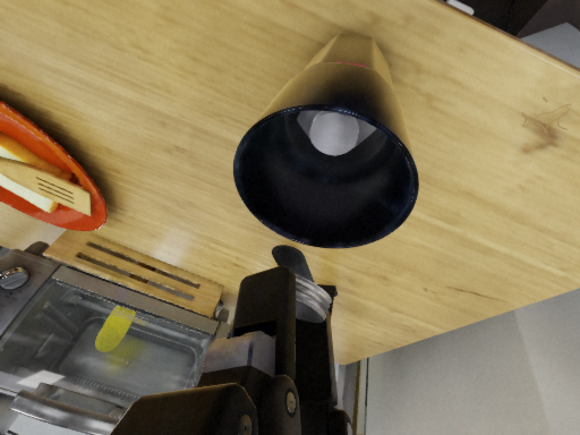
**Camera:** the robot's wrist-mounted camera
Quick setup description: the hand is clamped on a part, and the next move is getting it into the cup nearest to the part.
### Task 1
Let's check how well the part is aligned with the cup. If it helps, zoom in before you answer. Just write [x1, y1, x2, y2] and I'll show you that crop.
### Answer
[160, 70, 460, 370]
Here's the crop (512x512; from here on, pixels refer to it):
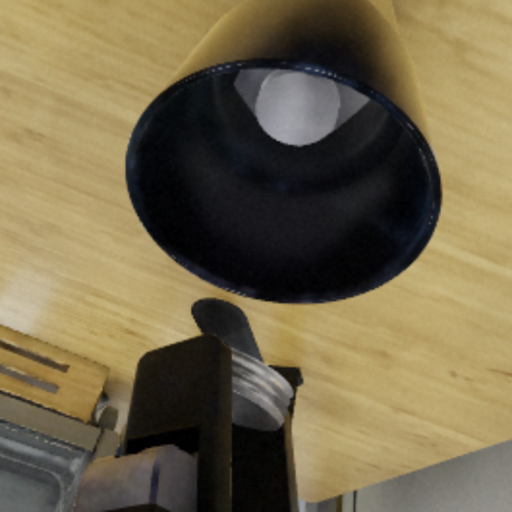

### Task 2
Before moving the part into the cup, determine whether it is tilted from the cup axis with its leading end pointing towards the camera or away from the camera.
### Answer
Towards

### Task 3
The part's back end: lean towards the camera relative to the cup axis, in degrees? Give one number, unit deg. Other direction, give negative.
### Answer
-9

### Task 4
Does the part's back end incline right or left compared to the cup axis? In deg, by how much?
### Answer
10° left

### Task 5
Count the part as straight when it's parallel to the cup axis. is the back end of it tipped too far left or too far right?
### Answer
left

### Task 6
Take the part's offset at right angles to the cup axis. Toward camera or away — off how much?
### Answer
26.9 mm away from the camera.

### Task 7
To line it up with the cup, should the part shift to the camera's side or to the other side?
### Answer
the camera's side
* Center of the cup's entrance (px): (270, 211)
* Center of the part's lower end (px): (234, 370)
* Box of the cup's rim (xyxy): [131, 70, 431, 301]
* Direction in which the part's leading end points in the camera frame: [0.40, -0.77, 0.49]
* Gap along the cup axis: 30.7 mm
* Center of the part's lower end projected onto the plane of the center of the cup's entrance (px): (257, 276)
